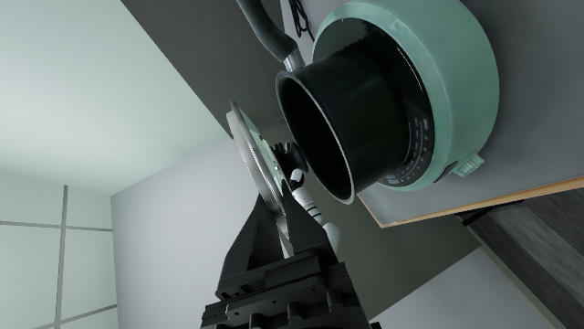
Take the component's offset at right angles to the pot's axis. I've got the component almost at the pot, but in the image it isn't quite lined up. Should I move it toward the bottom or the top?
top

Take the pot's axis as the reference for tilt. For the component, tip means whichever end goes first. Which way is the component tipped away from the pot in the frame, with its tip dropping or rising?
dropping
